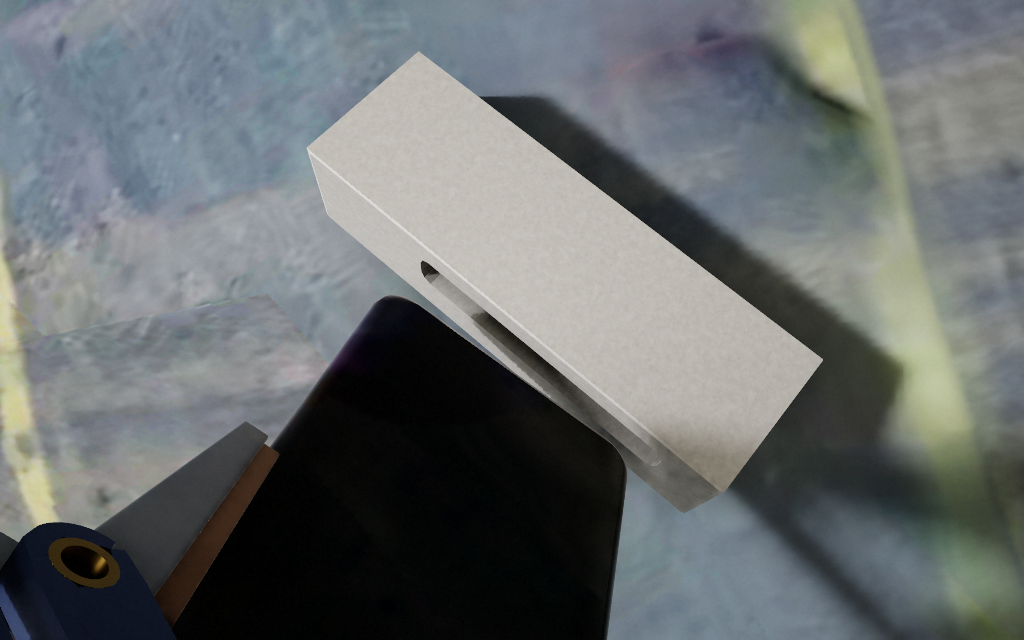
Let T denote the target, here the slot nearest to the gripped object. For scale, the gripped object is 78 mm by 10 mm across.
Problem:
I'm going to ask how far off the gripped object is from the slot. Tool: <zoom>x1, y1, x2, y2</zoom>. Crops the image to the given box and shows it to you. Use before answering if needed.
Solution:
<zoom>140, 20, 760, 640</zoom>
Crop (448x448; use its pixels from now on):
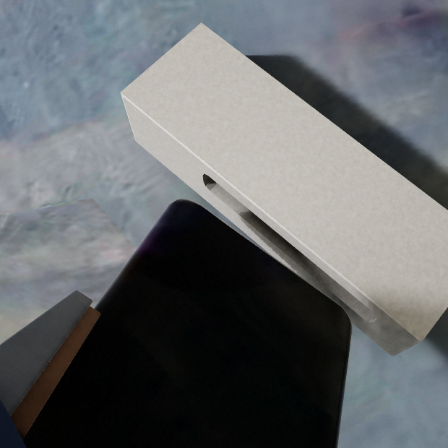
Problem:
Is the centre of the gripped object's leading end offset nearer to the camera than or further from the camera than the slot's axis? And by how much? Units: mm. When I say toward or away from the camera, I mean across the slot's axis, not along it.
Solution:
further, 0.6 mm
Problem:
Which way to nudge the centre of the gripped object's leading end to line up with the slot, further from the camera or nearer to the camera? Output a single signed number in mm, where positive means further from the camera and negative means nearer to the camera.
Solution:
-0.6
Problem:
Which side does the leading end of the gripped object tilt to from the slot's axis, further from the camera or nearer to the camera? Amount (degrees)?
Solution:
further, 40.8°
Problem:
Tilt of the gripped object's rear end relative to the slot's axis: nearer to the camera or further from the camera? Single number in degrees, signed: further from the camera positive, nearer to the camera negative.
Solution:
-40.8
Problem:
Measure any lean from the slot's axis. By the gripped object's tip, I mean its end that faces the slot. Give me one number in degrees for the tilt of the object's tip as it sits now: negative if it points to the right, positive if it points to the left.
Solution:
+13.0°
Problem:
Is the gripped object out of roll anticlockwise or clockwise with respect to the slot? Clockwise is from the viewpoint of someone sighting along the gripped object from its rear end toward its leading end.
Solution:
clockwise
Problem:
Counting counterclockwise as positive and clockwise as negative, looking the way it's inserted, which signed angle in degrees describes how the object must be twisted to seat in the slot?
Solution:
14.2°
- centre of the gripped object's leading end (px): (264, 260)
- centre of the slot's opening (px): (285, 247)
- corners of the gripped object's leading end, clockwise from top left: (190, 195), (347, 307), (332, 320), (178, 211)
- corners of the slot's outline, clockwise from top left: (202, 170), (379, 316), (370, 324), (203, 185)
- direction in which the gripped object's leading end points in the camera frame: [0.20, -0.49, 0.85]
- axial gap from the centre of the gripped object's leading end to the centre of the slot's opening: 8.8 mm
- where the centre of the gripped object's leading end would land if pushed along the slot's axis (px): (280, 242)
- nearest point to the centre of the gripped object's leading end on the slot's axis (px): (269, 264)
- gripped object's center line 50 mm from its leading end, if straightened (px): (166, 368)
